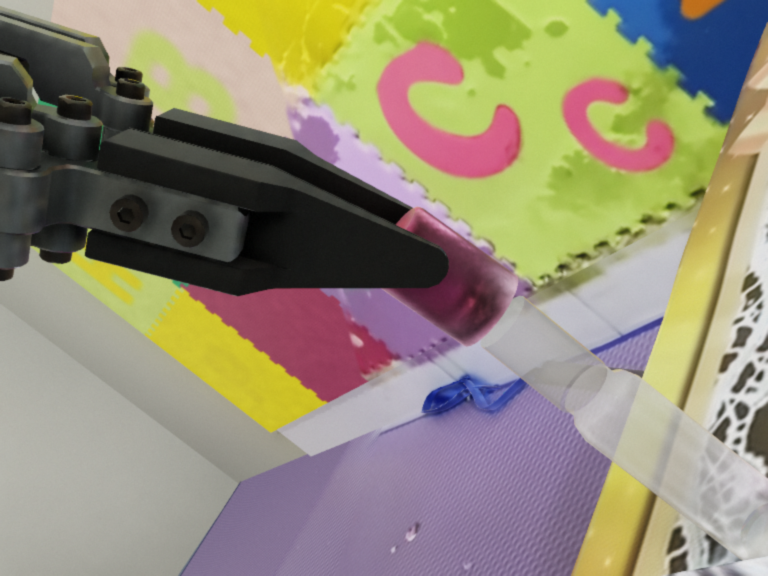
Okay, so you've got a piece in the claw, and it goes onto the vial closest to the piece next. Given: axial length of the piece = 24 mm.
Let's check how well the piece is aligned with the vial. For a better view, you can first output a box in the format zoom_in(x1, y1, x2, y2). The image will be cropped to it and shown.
zoom_in(410, 250, 540, 380)
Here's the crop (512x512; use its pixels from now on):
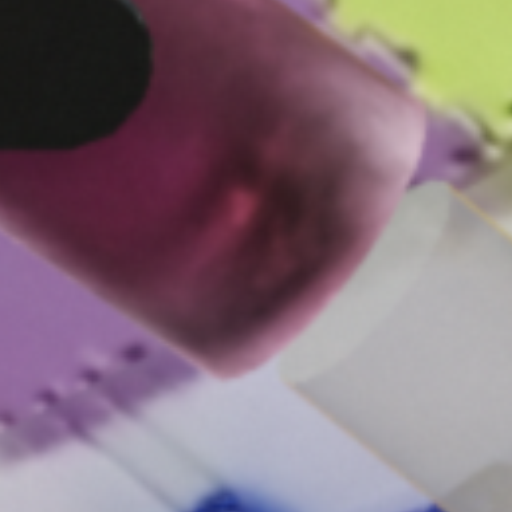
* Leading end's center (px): [314, 238]
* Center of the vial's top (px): [362, 281]
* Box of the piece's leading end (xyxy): [208, 96, 425, 383]
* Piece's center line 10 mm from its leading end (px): [151, 122]
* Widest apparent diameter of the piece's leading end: 346 px
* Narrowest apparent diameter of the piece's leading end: 102 px
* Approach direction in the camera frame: [0.77, 0.61, 0.17]
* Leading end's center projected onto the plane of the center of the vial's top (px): [363, 277]

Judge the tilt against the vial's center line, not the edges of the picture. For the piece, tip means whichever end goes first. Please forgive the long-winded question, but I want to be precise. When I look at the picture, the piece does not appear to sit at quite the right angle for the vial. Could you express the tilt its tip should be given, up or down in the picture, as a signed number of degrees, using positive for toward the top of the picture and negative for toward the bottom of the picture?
-3°

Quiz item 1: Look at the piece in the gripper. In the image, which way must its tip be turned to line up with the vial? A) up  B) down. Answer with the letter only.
B

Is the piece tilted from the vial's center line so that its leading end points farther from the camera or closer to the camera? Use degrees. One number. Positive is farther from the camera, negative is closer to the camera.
1

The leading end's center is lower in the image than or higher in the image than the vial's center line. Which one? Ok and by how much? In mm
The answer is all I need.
0 mm
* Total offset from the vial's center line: 0 mm
